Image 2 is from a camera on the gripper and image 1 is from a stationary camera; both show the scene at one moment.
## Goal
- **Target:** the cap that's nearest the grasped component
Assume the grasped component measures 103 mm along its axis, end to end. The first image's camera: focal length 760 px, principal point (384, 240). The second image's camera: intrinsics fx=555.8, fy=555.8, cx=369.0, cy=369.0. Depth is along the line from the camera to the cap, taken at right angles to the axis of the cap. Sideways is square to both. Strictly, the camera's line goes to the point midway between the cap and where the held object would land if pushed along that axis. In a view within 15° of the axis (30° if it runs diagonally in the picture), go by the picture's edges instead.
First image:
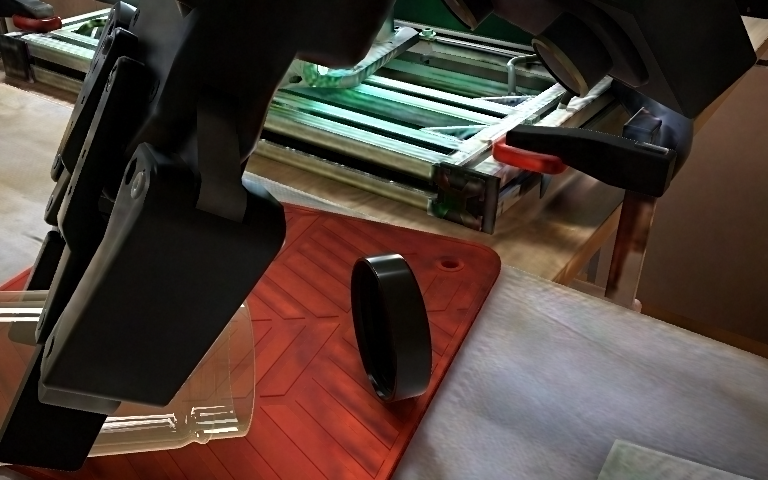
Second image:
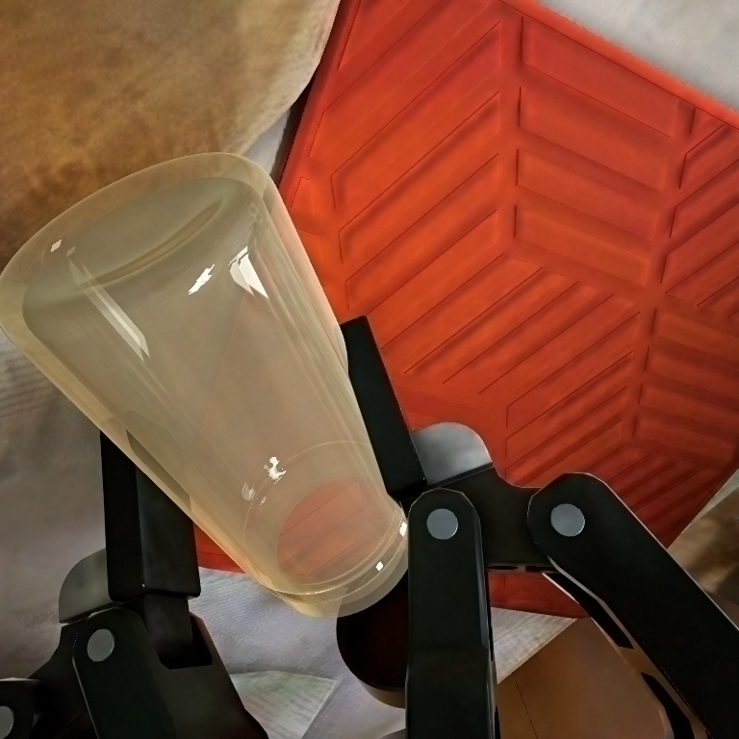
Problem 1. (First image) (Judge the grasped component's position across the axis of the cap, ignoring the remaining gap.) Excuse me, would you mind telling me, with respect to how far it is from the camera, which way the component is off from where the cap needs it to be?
Too near the camera

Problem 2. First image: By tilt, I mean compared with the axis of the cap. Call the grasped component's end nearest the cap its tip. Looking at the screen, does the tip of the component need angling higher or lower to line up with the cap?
Higher

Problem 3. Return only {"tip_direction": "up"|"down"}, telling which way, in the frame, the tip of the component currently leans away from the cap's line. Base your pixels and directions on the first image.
{"tip_direction": "down"}

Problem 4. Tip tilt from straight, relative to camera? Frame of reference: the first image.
5.9° away from the camera.

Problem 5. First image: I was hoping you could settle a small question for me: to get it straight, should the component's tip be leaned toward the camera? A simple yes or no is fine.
Yes

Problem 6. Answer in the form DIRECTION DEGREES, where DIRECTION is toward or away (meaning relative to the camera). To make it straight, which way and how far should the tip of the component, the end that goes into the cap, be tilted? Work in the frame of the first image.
toward 5.9

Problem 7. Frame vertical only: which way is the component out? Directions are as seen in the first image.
Toward the bottom

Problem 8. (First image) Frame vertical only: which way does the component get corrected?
Toward the top
